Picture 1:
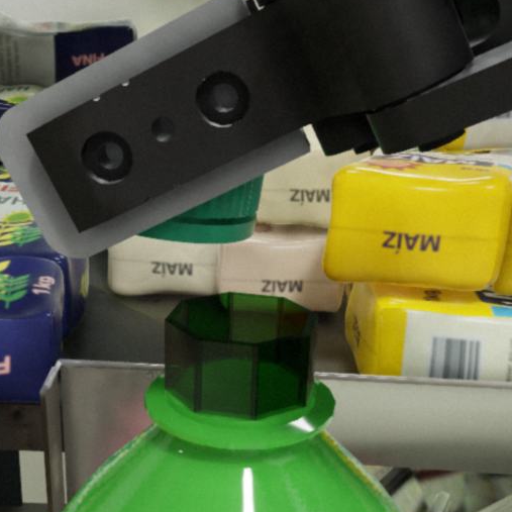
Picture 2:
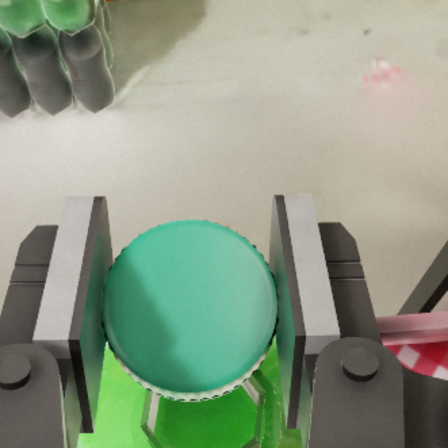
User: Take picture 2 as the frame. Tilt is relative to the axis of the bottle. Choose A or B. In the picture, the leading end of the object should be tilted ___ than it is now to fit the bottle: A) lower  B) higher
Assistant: A
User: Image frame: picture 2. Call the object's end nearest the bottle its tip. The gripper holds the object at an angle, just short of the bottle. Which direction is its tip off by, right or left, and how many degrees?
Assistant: Left, 2 degrees
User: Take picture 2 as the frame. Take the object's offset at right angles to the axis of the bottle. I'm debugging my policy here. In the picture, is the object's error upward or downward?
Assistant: Upward
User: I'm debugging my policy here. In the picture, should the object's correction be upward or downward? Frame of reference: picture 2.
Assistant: Downward
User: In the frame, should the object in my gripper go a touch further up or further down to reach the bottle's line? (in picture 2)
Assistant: down
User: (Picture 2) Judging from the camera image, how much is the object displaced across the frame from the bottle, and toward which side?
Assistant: 1.8 mm toward the left
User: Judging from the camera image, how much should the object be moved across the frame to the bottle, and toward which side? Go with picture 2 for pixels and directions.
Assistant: 1.8 mm toward the right
